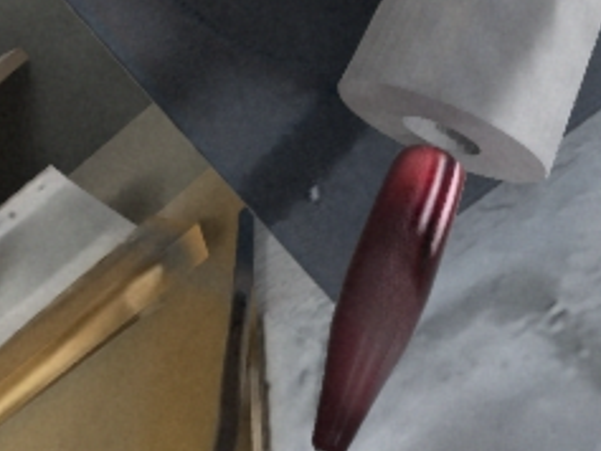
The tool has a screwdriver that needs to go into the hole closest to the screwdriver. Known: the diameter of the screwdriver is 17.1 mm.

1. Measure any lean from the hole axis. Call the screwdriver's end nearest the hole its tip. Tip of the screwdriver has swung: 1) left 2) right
1

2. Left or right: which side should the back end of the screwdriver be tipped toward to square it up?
Left

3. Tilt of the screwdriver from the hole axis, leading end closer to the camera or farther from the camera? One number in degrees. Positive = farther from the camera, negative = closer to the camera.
20

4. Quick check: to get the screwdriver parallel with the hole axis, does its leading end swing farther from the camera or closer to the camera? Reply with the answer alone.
Closer

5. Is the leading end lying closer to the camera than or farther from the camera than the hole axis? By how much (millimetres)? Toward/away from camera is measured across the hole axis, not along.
Can't tell exactly from this view: probably between 4 mm closer and 6 mm farther. I'd look again from closer, or from another side.

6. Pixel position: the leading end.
(433, 159)

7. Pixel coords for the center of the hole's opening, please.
(441, 136)

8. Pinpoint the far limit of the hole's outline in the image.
(437, 145)

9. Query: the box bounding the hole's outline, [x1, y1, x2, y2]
[402, 116, 480, 154]

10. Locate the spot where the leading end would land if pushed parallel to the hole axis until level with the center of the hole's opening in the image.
(441, 139)
